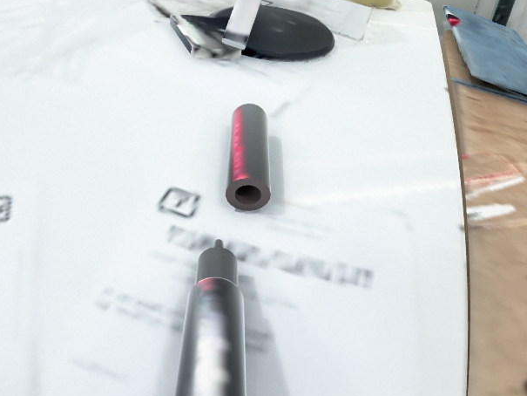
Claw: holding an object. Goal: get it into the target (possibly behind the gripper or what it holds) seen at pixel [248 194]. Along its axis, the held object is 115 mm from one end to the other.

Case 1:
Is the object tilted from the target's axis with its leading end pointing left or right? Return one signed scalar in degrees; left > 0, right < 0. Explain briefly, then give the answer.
Leading end at (218, 242)
50 mm back along its center line: (212, 354)
If it were straight, that would be at (207, 390)
The difference has a component of 5.0 px right
At about 4.29 px/mm, that's 5.0 / 4.29 = 1.2 mm
Its back end leans asin(1.2 / 50) = 1° that way, so its leading end points left
Answer: 1
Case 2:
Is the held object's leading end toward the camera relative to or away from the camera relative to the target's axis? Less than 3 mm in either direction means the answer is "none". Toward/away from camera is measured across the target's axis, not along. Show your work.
Leading end at (218, 242), target at (248, 194)
Gap along the axis ≈ 18.4 mm
Pushed straight in, it lands at (222, 201)
Its miss has a component of 8.3 px away from the camera
Scale that way ≈ 2.11 px/mm
Offset = 8.3 / 2.11 = 3.9 mm
Answer: away
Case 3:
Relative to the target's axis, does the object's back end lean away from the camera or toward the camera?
toward
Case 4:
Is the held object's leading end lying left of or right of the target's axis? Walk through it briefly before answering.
Leading end at (218, 242), target at (248, 194)
Gap along the axis ≈ 18.4 mm
Pushed straight in, it lands at (222, 201)
Its miss has a component of 25.6 px left
Scale that way ≈ 2.93 px/mm
Offset = 25.6 / 2.93 = 8.7 mm
Answer: left
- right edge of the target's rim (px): (261, 195)
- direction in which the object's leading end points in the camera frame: [0.00, -0.27, 0.96]
